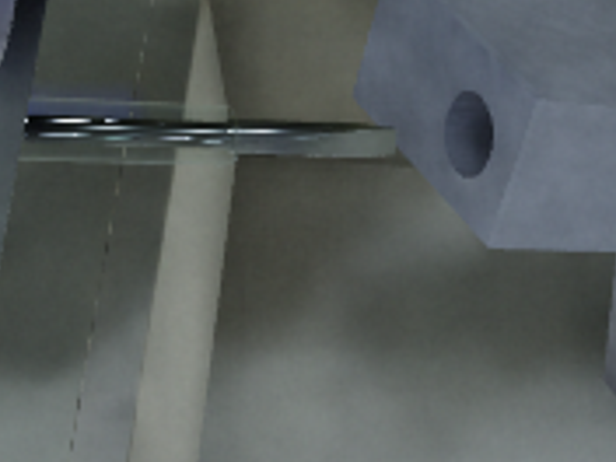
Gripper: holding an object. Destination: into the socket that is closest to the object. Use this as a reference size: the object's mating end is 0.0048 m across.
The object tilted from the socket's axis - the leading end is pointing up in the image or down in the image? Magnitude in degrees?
3° up
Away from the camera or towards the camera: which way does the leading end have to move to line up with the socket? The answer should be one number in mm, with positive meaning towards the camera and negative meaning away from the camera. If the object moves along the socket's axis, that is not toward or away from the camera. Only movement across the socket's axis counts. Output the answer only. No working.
4.7
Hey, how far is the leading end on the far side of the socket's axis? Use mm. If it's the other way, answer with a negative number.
4.7
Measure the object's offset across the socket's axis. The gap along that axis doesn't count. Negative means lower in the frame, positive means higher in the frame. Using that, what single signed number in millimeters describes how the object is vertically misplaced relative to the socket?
-1.1 mm
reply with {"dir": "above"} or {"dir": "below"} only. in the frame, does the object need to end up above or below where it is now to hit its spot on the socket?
{"dir": "above"}
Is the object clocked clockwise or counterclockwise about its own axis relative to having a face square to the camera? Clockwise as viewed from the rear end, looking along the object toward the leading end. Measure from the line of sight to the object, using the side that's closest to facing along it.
clockwise
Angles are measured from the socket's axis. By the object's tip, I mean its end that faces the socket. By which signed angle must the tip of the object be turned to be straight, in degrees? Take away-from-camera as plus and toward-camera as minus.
+20°
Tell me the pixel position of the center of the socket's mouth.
(468, 134)
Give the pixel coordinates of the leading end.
(395, 141)
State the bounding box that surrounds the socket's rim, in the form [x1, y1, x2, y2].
[444, 90, 493, 177]
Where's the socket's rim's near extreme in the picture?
(493, 136)
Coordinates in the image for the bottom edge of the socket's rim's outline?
(467, 178)
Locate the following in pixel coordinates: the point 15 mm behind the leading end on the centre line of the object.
(208, 135)
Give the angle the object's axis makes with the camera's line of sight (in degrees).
78
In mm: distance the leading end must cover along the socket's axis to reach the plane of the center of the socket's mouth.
4.2 mm
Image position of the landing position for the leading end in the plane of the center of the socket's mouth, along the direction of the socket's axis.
(437, 145)
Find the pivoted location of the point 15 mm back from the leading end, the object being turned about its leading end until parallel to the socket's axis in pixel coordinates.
(227, 127)
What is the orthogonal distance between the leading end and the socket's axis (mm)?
4.8
